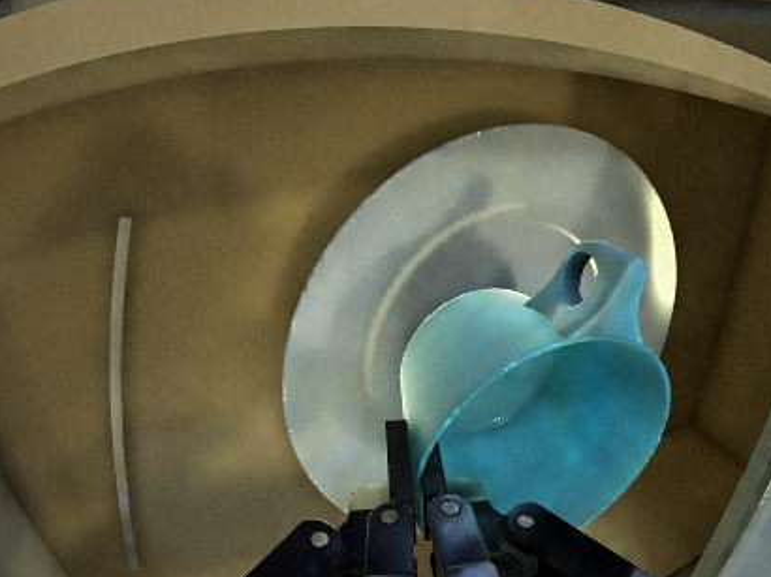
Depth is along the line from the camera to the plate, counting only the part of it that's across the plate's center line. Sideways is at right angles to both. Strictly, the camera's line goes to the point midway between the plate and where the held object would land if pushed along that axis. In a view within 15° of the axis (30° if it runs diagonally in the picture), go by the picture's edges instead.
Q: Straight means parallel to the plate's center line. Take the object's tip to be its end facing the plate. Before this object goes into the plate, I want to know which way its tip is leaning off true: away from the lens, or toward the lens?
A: Away from the lens
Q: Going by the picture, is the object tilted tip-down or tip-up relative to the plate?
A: tip-up
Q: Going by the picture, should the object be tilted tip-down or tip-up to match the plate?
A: tip-down
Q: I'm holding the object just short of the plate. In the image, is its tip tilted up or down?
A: Up
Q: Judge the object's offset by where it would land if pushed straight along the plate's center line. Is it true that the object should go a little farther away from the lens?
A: Yes
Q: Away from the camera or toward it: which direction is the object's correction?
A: Away from the camera.
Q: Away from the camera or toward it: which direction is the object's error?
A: Toward the camera.
